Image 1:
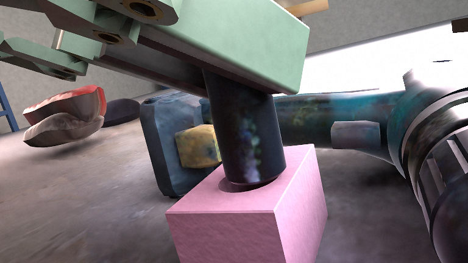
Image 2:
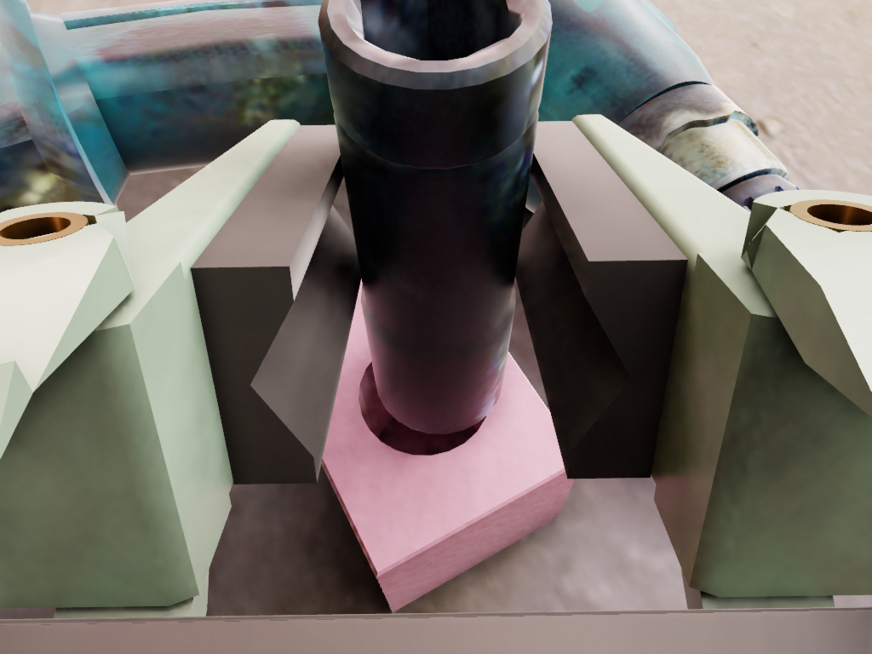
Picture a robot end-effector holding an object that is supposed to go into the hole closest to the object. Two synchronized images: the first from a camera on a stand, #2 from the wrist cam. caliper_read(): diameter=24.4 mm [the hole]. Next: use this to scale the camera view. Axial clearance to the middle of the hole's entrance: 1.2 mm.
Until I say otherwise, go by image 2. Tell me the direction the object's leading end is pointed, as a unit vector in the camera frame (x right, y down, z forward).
[0.01, 0.54, 0.84]
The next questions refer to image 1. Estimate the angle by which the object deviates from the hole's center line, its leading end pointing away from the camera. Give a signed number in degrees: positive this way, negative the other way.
0
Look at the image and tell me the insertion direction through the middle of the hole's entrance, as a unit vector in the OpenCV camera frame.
[0.24, 0.95, 0.20]
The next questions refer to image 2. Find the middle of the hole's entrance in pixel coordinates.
(424, 392)
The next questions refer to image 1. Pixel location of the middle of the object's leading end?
(256, 174)
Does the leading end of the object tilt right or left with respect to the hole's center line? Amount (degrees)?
Left, 1°
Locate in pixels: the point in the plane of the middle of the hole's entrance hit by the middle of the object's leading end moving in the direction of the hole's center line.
(257, 177)
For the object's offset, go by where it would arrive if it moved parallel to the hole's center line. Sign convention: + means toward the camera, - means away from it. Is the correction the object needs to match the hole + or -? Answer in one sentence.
The correction is -.
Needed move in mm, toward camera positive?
-1 mm
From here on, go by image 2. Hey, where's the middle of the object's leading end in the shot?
(439, 378)
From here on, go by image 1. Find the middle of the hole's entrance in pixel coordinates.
(248, 178)
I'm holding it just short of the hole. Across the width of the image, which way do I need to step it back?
To the left.
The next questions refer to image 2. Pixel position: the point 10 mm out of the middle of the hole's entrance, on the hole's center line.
(422, 367)
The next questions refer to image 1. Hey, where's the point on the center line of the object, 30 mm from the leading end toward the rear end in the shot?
(239, 97)
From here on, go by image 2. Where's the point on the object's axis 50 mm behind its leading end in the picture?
(437, 189)
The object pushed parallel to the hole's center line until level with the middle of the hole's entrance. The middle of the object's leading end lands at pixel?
(439, 381)
